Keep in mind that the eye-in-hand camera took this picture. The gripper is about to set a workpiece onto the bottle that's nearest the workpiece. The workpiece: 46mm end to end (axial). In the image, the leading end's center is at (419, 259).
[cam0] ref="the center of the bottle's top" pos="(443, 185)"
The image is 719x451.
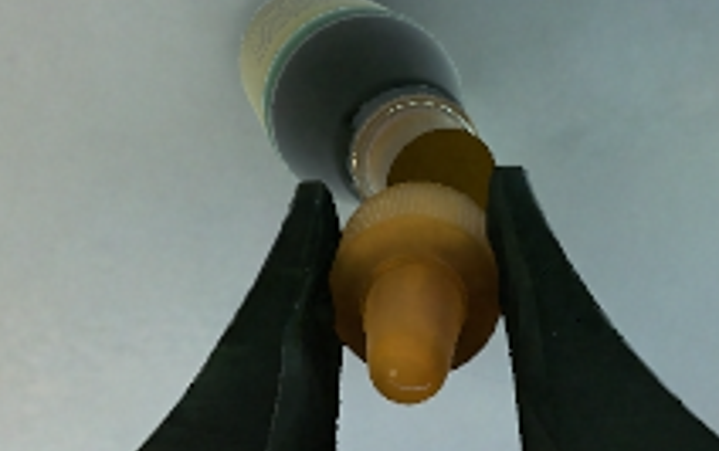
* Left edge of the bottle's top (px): (385, 192)
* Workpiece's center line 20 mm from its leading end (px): (414, 302)
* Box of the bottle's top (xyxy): [385, 127, 498, 241]
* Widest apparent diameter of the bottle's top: 118 px
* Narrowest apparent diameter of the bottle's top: 105 px
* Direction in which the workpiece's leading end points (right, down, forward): [0.00, -0.26, 0.97]
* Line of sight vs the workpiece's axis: 21.4 degrees
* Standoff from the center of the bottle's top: 20.1 mm
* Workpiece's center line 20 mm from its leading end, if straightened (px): (453, 305)
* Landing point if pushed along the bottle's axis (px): (391, 222)
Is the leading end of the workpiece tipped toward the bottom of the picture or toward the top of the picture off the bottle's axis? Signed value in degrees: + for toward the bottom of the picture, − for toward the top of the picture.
2.7
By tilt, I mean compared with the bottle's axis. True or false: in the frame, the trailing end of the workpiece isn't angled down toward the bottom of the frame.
True
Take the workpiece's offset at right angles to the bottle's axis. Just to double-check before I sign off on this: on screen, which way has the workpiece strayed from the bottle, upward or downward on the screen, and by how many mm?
Downward, 6.9 mm
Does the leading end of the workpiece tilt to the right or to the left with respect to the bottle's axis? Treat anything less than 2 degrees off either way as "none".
Right
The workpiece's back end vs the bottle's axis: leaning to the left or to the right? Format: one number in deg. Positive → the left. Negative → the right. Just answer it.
19.0
